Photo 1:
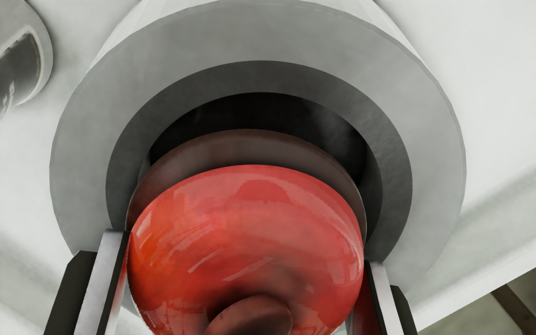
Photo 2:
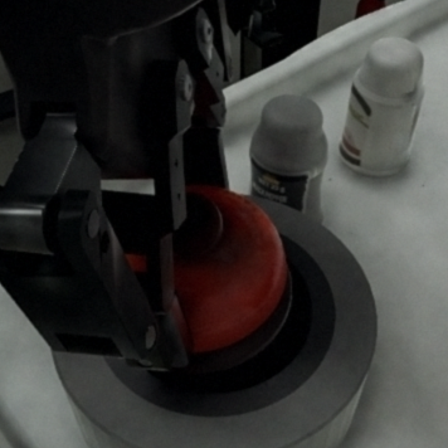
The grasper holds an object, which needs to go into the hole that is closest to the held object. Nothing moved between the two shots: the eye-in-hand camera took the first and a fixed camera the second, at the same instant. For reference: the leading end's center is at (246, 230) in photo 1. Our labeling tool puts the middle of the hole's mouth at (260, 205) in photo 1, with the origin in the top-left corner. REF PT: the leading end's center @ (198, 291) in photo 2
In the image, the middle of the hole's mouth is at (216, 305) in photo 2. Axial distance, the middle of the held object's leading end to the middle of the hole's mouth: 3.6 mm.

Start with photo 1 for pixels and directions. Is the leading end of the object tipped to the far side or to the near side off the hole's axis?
near side

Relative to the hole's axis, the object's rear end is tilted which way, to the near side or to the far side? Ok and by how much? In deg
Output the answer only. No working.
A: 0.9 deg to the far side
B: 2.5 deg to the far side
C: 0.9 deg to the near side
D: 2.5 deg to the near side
B

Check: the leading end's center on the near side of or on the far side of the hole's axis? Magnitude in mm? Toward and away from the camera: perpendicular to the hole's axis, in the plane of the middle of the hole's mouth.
far side, 6.9 mm
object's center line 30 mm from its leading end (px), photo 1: (248, 304)
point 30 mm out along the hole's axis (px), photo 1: (262, 271)
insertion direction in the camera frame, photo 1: [-0.03, -0.51, 0.86]
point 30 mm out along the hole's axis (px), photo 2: (215, 256)
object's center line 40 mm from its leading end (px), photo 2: (189, 222)
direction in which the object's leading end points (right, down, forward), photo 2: [-0.01, 0.64, 0.77]
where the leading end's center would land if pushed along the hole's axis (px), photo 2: (198, 297)
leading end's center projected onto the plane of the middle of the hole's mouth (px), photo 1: (246, 223)
